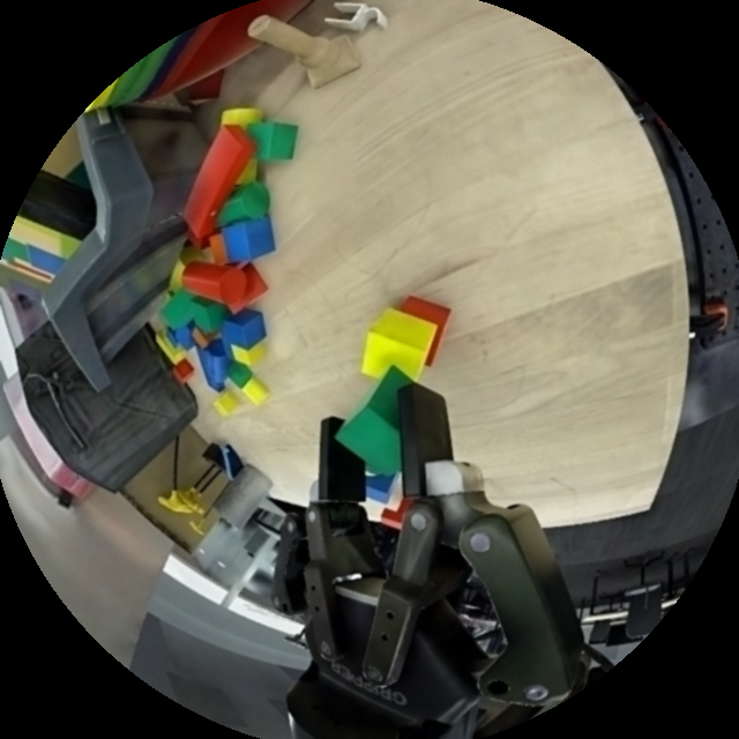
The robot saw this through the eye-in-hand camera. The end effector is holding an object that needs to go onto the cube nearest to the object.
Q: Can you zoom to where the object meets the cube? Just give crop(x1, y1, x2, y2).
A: crop(350, 310, 530, 490)
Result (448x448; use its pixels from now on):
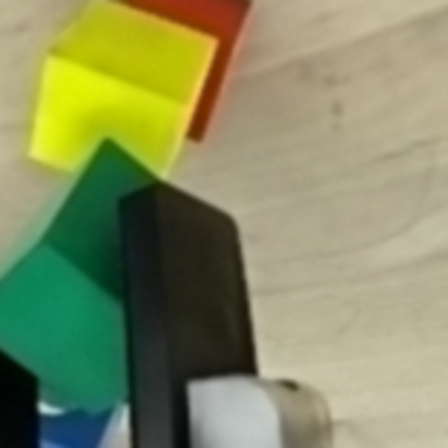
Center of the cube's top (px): [101, 134]
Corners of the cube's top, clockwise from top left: [43, 52], [188, 106], [152, 209], [27, 157]
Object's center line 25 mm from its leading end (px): [78, 322]
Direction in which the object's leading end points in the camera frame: [0.39, -0.53, 0.75]
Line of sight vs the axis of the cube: 41 degrees
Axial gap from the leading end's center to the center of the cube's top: 17.8 mm
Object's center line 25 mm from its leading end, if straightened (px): [75, 327]
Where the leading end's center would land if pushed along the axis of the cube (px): [154, 170]

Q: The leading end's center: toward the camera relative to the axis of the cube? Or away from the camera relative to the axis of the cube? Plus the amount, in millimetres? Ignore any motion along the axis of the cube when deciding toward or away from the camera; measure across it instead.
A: Away, 1.7 mm

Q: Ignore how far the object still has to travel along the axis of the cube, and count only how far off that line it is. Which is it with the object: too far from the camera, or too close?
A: Too far from the camera, 1.7 mm.

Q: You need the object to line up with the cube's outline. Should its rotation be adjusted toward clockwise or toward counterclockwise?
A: It should be adjusted toward counterclockwise.

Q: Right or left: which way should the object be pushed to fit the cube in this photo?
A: It should be pushed to the left.

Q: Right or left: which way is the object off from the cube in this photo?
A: It's off to the right.

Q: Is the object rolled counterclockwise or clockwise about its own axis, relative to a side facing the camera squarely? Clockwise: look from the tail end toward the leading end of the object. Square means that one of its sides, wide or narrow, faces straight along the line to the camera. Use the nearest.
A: Clockwise

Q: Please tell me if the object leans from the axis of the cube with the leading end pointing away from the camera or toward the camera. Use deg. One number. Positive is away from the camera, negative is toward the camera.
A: 4

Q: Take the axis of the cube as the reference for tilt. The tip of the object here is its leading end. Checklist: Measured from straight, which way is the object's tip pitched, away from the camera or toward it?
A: The tip is pitched 4° away from the camera.

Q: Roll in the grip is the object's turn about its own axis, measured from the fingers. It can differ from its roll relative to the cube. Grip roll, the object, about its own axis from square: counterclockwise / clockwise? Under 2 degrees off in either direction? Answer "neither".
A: Counterclockwise
